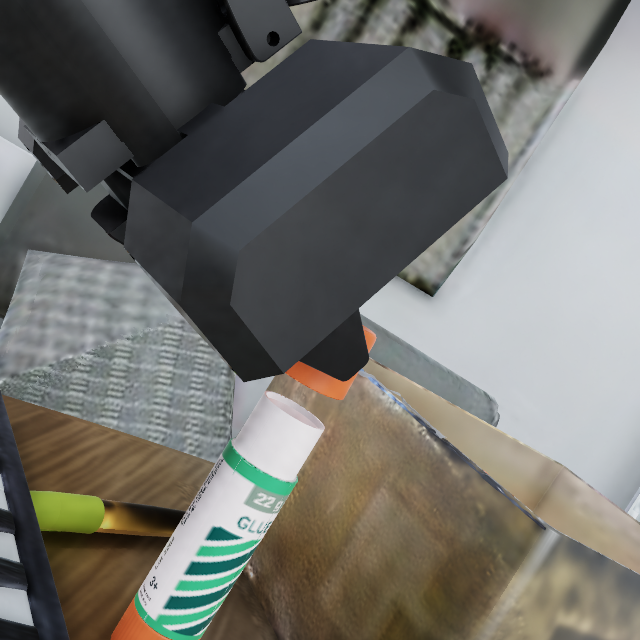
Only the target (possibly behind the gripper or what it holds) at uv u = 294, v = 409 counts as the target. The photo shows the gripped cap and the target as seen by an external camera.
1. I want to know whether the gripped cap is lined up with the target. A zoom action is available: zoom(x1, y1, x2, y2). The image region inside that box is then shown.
zoom(230, 310, 390, 470)
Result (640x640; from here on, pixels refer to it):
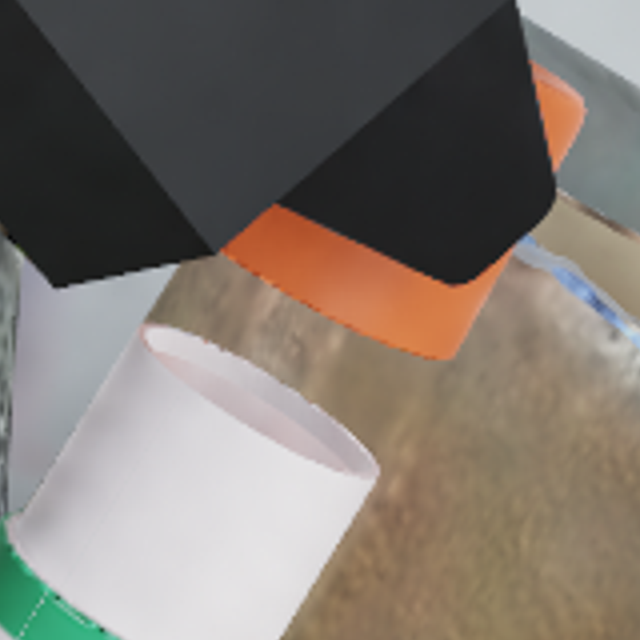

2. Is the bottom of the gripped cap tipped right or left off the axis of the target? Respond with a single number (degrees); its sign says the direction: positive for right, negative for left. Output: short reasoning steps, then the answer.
Bottom at (312, 279)
10 mm back along its center line: (372, 170)
If it were straight, that would be at (377, 173)
The difference has a component of 4.9 px left
At about 12.51 px/mm, that's 4.9 / 12.51 = 0.4 mm
Its rear end leans asin(0.4 / 10) = 2° that way, so its bottom points right
So: 2

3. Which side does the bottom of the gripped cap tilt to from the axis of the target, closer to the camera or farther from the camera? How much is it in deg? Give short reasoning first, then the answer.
If it were straight, the gripped cap would be seen about 81° from end-on
It's seen about 81° from end-on
Its rear end leans 81 - 81 = 0°
So: 0 degrees
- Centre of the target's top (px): (259, 399)
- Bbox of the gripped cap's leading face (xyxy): [171, 198, 452, 362]
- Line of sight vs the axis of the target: 79 degrees
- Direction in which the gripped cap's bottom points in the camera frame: [-0.48, 0.87, 0.08]
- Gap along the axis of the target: 10.7 mm
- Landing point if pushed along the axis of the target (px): (243, 391)
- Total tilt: 2 degrees
